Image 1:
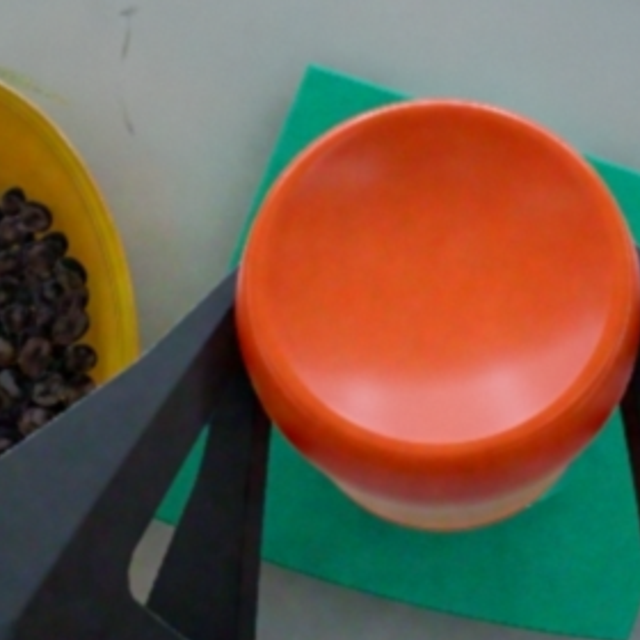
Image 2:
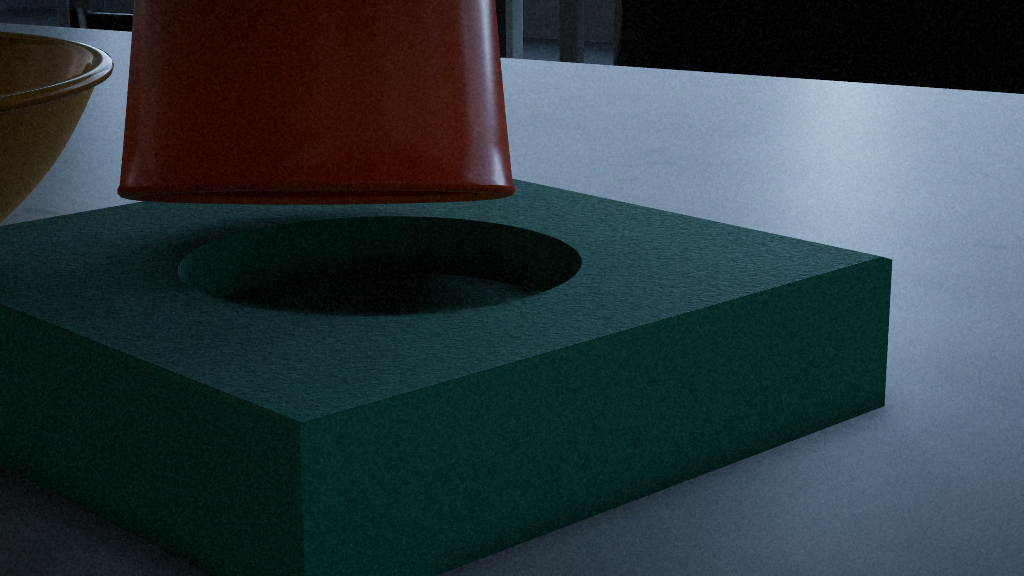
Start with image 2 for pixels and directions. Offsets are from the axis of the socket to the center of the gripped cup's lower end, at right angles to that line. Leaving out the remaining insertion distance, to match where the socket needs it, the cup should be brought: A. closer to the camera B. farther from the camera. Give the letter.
A
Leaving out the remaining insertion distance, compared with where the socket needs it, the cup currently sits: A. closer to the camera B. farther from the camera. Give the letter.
B
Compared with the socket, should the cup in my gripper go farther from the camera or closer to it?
It should go closer to the camera.
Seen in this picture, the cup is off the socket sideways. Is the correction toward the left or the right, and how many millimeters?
Toward the right, 11 mm
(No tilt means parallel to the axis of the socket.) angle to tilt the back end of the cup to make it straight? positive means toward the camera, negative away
+14°
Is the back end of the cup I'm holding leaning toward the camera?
No.
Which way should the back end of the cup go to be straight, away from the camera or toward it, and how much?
Toward the camera, 14 degrees.
